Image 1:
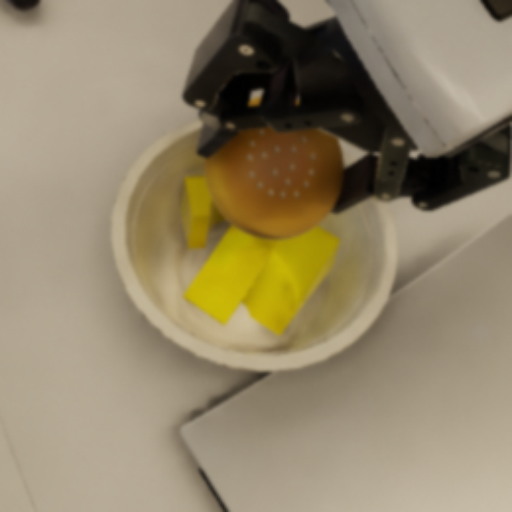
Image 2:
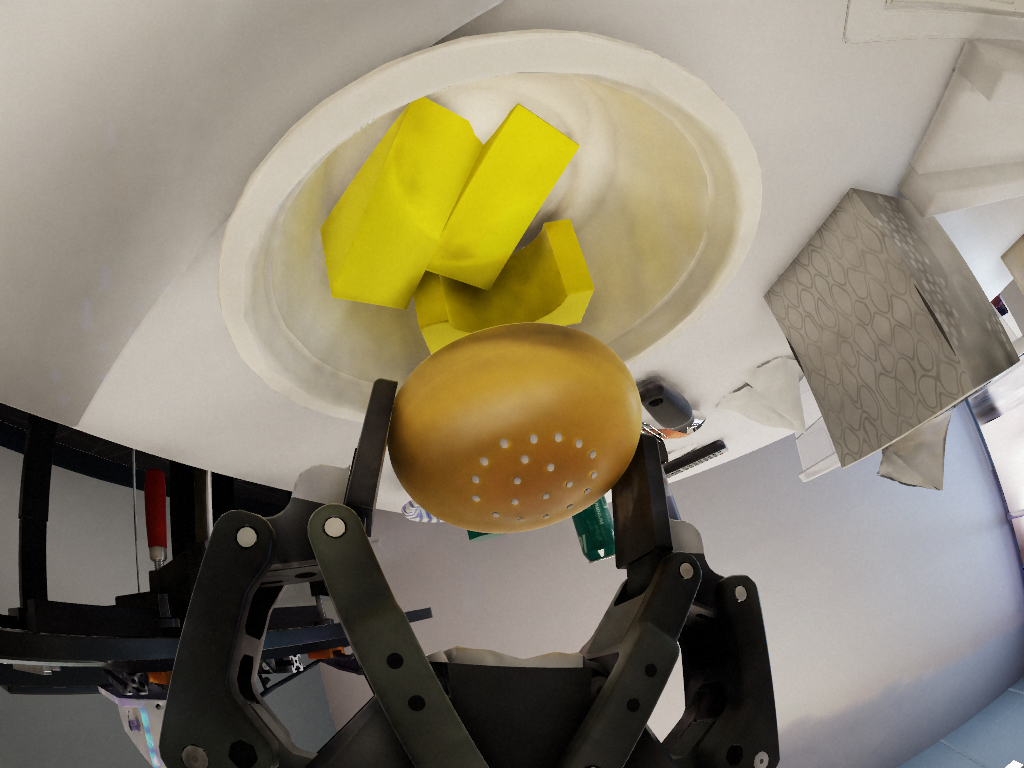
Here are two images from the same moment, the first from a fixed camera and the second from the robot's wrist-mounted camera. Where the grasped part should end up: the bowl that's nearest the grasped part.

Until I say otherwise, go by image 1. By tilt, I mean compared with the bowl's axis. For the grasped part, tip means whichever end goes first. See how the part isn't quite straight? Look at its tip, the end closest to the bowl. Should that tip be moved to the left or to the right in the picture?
Right
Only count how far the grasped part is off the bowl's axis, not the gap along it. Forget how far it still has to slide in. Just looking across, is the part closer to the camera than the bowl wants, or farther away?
farther away
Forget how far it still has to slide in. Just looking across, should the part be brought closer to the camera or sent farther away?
closer
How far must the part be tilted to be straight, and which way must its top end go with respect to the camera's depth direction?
22 degrees, top end away from the camera
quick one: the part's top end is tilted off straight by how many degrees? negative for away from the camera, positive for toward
+22°
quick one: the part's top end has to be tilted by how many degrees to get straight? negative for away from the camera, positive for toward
-22°
